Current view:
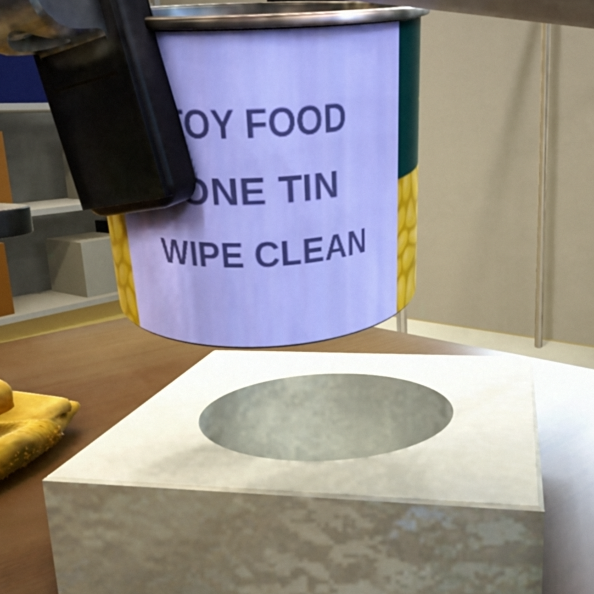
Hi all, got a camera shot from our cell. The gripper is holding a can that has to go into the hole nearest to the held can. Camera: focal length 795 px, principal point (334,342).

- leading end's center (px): (269,287)
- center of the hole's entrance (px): (325,410)
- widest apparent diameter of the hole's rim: 254 px
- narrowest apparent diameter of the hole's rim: 87 px
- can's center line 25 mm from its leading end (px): (262,172)
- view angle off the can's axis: 69 degrees
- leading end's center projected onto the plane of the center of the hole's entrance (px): (279,442)
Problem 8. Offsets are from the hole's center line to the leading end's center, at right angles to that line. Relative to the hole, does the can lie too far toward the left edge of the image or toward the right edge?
It lies too far toward the left edge.
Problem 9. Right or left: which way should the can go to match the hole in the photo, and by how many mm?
Right, 12 mm
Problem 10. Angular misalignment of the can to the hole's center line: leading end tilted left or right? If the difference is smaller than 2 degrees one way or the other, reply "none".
none
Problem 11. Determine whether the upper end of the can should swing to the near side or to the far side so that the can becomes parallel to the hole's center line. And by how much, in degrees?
far side, 10 degrees
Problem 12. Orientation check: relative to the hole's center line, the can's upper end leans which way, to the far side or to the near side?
near side
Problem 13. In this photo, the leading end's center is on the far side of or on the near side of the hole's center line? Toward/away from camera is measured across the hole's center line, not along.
near side
